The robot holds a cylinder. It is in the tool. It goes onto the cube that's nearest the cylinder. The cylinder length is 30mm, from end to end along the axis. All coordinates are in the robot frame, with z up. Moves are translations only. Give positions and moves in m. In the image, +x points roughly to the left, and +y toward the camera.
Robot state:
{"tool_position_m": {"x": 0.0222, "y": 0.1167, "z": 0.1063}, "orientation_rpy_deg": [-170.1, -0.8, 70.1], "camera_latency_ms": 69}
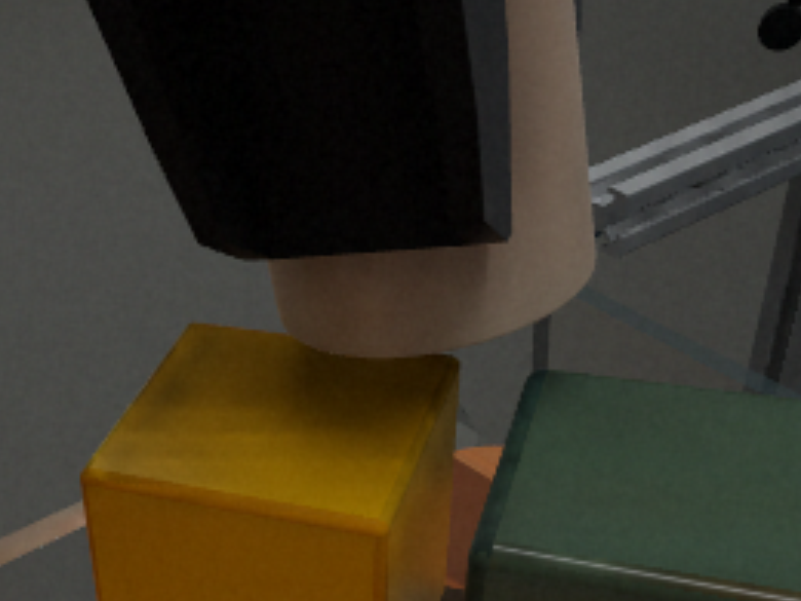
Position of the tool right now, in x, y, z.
{"x": 0.0222, "y": 0.1167, "z": 0.1063}

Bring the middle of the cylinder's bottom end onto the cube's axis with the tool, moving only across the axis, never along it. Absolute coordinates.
{"x": 0.0371, "y": 0.1265, "z": 0.1063}
